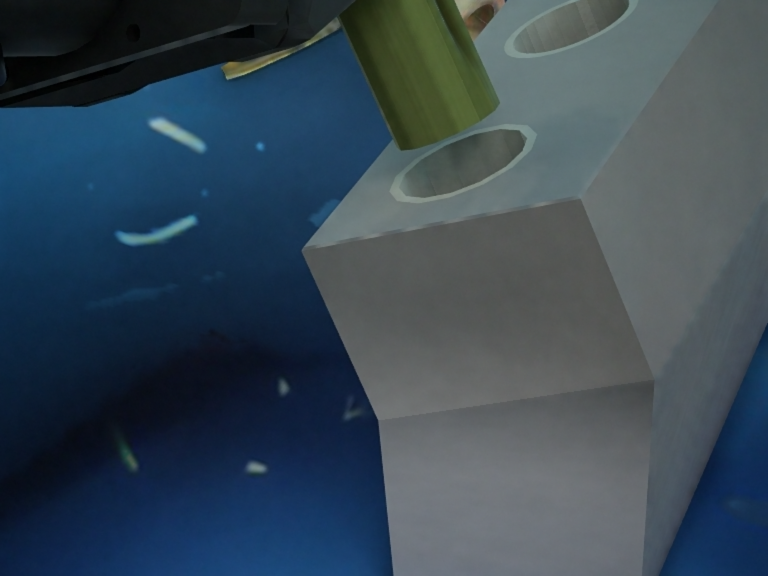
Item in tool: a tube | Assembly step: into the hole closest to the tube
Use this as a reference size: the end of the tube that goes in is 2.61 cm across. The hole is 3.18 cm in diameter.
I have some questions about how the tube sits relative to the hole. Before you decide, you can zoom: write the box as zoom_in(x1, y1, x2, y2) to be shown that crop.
zoom_in(310, 0, 570, 260)
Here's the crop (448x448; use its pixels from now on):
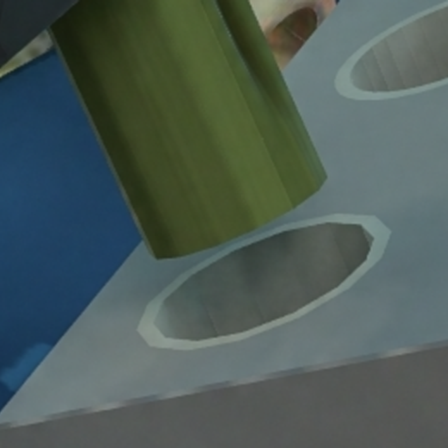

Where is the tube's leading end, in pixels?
[238, 215]

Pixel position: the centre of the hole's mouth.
[263, 280]

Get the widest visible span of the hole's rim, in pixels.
235

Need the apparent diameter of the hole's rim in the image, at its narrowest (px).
80

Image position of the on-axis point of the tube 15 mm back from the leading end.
[192, 114]

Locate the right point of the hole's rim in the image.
[373, 234]

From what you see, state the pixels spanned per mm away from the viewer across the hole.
2.5

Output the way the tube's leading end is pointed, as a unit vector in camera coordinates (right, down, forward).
[0.41, 0.88, 0.24]

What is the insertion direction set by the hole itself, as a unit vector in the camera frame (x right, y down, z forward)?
[0.38, 0.85, 0.37]

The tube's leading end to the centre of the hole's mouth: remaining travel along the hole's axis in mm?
9.8 mm

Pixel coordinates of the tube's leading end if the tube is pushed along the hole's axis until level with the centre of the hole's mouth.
[265, 279]

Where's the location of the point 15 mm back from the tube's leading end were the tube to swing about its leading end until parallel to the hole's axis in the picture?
[196, 117]

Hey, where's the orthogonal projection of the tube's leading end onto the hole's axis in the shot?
[236, 217]

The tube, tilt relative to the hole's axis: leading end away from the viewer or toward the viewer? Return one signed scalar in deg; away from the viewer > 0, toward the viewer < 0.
-7.6

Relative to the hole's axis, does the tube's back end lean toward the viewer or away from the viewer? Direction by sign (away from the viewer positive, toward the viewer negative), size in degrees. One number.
7.6

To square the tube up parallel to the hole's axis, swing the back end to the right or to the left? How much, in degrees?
1.5° right

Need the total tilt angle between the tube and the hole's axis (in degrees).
7.7
